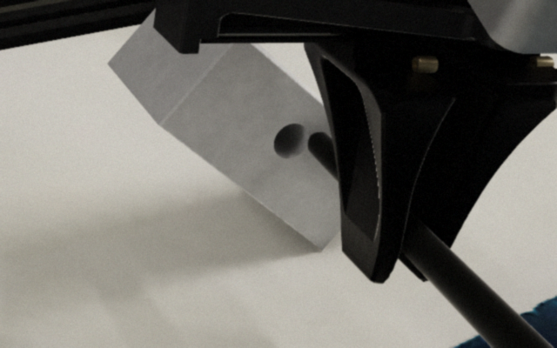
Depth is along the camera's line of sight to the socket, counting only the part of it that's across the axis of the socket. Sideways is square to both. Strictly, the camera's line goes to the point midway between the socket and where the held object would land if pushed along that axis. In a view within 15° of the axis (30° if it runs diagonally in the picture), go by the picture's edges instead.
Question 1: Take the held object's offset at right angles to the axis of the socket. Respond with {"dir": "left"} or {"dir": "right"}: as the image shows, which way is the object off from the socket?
{"dir": "right"}
